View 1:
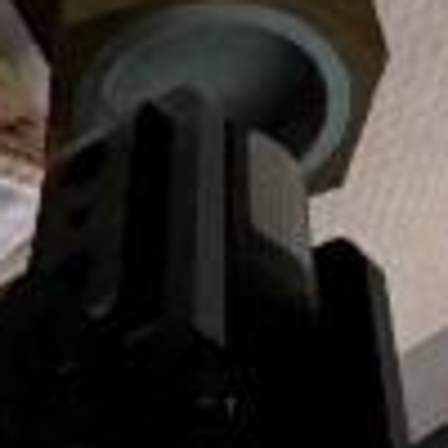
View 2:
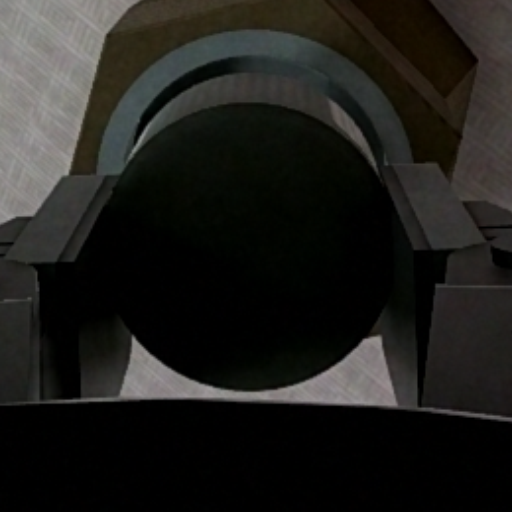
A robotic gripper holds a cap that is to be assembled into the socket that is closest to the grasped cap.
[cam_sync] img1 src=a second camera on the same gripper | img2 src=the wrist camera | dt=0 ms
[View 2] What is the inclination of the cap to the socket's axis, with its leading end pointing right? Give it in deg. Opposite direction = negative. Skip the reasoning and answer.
-1

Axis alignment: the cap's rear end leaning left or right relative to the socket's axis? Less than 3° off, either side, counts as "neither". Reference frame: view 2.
neither

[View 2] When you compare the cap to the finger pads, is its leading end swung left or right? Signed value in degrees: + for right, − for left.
0

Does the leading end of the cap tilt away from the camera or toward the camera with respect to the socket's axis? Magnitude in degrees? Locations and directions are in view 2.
4° away

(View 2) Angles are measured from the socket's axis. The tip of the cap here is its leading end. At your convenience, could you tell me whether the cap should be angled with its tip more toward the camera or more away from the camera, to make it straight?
Toward

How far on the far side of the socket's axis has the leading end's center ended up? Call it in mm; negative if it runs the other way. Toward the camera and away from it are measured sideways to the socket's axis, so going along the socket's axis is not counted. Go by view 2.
-3.4

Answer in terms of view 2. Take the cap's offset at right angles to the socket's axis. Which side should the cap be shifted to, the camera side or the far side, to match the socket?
The far side, 3.4 mm.
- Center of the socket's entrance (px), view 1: [213, 111]
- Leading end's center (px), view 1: [199, 194]
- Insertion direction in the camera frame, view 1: [-0.07, -0.57, 0.82]
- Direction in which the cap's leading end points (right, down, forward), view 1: [0.00, -0.59, 0.81]
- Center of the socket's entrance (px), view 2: [254, 186]
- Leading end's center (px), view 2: [252, 197]
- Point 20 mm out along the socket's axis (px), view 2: [247, 237]
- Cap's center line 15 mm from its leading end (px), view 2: [250, 230]
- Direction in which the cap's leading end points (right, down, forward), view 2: [0.03, -0.10, 0.99]
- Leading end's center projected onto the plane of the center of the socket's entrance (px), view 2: [257, 162]
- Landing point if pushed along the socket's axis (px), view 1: [194, 120]
